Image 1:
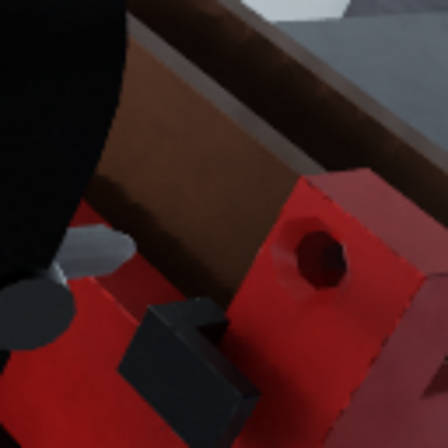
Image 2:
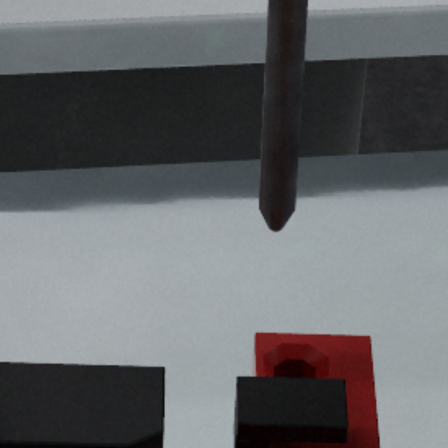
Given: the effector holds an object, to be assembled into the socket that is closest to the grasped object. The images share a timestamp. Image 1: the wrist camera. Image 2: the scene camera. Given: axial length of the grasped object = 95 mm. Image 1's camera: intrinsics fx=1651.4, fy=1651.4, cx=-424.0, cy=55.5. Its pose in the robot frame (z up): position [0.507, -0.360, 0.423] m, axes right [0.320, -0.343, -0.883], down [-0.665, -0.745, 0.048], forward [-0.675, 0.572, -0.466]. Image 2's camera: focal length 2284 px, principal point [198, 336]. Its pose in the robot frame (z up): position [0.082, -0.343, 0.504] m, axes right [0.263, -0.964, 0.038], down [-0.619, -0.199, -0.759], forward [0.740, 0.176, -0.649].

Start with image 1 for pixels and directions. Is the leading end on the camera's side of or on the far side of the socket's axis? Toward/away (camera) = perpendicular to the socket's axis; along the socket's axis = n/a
Far side

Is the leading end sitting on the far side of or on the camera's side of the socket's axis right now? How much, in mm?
Far side, 2.1 mm
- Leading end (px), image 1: [130, 246]
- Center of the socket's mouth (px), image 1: [310, 261]
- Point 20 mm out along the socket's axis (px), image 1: [200, 279]
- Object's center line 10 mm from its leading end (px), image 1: [68, 253]
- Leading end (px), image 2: [275, 228]
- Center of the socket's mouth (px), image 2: [296, 364]
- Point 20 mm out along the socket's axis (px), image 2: [303, 275]
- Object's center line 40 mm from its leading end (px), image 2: [286, 25]
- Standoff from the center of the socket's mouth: 28.2 mm
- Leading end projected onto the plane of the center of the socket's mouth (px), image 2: [266, 356]
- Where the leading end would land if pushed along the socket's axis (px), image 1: [287, 224]

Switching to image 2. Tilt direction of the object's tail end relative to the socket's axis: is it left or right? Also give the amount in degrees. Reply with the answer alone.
Left, 1 degree
